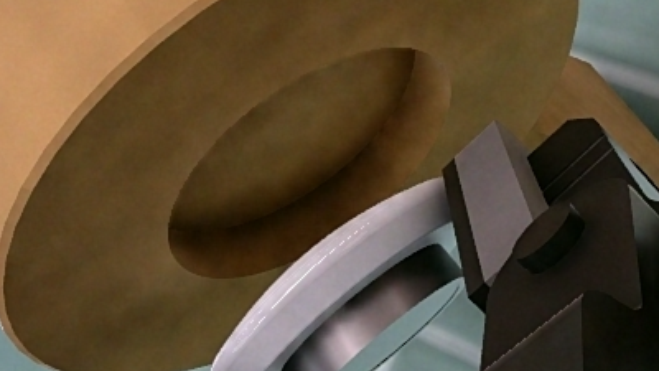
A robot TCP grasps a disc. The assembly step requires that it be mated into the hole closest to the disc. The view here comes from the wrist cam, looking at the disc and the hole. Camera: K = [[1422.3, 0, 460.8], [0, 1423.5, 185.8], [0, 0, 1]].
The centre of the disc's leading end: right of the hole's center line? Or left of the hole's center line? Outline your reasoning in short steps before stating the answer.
Leading end at (316, 256), hole at (315, 168)
Gap along the axis ≈ 8.0 mm
Pushed straight in, it lands at (272, 194)
Its miss has a component of 49.7 px left
Scale that way ≈ 10.43 px/mm
Offset = 49.7 / 10.43 = 4.8 mm
Final answer: left
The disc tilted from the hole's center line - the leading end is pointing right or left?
left
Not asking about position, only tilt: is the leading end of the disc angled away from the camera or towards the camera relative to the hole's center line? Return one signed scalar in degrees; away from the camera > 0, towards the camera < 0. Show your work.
If it were straight, the disc would be seen about 65° from end-on
It's seen about 78° from end-on
Its rear end leans 78 - 65 = 13° away from the camera, so its leading end points towards the camera
Final answer: -13
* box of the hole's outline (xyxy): [169, 47, 450, 278]
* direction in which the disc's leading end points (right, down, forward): [-0.64, -0.75, 0.17]
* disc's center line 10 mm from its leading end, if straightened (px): (373, 337)
